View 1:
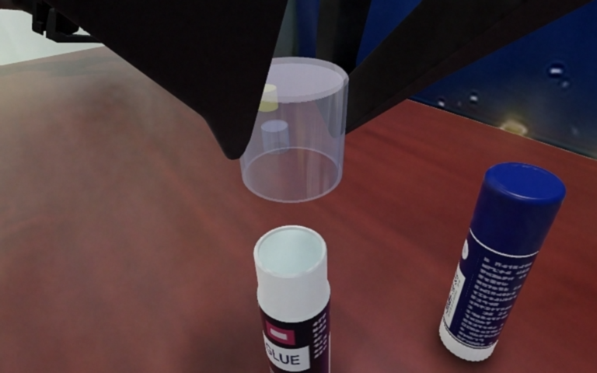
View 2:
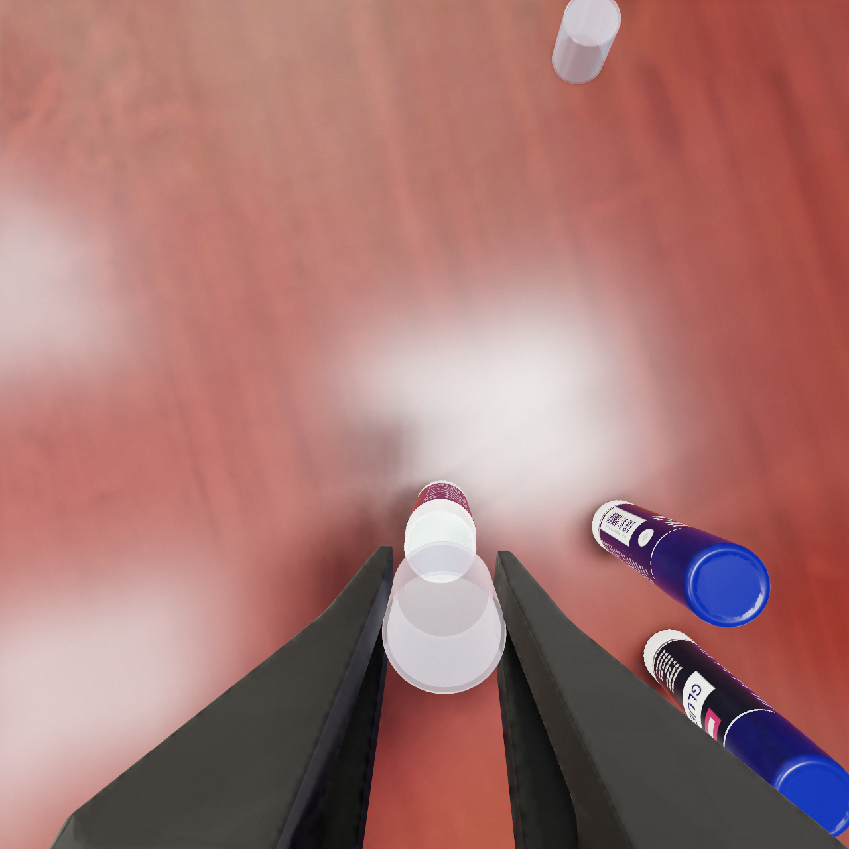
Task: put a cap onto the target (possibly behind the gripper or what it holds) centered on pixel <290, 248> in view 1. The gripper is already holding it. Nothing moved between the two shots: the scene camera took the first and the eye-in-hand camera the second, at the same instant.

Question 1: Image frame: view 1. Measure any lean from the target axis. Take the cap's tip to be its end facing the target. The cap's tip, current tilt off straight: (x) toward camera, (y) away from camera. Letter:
y
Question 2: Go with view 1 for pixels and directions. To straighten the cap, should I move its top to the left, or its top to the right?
Top to the left
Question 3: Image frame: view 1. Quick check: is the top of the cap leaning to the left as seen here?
No.
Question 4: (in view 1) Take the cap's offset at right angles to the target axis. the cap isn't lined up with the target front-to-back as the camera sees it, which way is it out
forward, toward the camera
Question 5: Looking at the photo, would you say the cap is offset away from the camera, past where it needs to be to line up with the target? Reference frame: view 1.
No
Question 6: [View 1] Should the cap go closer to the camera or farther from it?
Farther
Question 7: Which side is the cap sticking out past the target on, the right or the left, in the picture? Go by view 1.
right
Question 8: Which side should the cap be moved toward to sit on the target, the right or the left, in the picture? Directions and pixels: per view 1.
left
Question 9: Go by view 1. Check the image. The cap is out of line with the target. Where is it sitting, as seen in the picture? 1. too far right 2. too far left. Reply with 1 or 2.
1
